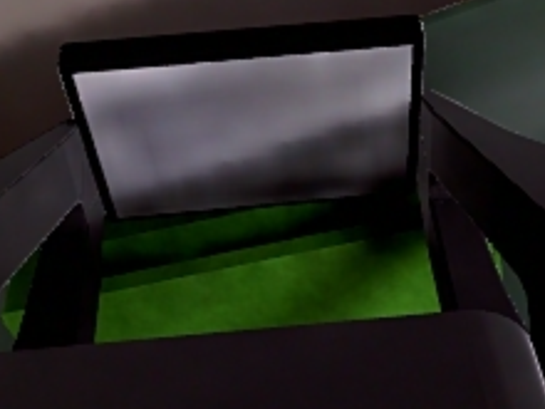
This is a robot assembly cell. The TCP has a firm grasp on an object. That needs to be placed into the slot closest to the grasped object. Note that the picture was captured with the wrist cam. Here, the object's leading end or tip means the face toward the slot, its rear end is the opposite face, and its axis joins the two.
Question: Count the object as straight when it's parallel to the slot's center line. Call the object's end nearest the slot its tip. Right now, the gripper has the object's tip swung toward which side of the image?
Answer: Left
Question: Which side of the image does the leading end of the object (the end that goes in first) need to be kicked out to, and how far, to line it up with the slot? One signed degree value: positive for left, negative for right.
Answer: -8°
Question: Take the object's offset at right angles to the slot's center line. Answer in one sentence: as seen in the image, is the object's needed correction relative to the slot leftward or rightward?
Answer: Its needed correction is leftward.
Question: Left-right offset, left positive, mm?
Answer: -9.4 mm
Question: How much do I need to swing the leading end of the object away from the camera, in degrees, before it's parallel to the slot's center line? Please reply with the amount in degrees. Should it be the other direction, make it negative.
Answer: -8
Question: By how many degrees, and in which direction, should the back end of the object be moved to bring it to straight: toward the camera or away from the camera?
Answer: 8°, away from the camera
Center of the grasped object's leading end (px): [263, 197]
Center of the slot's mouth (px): [217, 235]
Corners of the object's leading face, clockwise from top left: [108, 199], [412, 171], [418, 195], [106, 225]
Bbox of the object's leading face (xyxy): [106, 171, 418, 225]
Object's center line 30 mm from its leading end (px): [244, 57]
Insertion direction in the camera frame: [0.19, 0.71, 0.68]
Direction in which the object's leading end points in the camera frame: [0.02, 0.67, 0.74]
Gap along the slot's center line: 5.0 mm
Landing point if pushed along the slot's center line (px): [270, 218]
